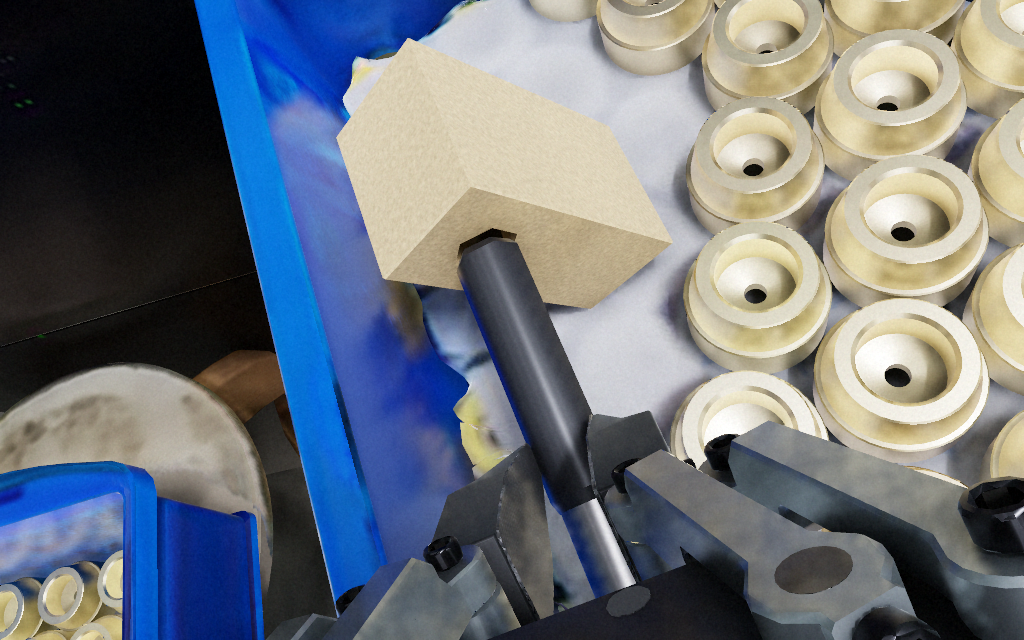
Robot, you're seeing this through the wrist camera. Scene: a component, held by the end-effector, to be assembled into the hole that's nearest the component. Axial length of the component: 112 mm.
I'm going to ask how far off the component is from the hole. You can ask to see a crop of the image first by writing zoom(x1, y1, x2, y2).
zoom(330, 140, 640, 450)
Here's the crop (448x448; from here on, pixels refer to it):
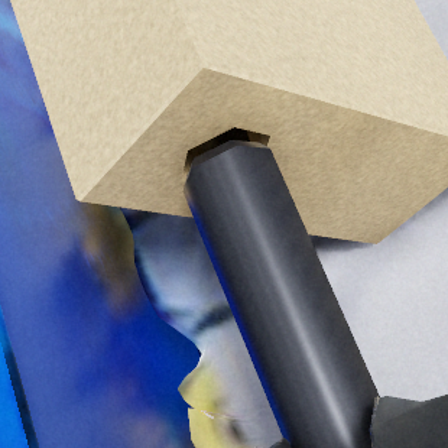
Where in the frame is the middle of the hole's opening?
(225,158)
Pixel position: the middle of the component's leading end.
(222,160)
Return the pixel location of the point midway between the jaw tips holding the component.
(339,434)
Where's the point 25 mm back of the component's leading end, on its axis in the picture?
(276,288)
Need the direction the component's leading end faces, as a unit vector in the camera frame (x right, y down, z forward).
[-0.37, -0.88, 0.30]
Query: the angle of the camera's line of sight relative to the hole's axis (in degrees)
59°
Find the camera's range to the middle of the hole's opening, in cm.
18.7 cm
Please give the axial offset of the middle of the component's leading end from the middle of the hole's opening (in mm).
1.2 mm
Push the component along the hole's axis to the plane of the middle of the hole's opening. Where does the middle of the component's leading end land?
(219,154)
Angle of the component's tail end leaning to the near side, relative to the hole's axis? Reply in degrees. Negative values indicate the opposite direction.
-8
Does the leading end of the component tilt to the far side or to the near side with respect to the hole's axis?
Near side
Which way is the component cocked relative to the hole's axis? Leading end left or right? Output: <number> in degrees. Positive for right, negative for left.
-1
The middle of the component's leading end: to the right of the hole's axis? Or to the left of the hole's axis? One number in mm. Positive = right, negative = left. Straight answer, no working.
-0.7
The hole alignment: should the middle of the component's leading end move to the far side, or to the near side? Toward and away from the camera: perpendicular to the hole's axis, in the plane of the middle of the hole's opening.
Far side
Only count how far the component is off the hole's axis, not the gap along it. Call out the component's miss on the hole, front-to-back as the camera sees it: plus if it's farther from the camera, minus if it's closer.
-1.9 mm
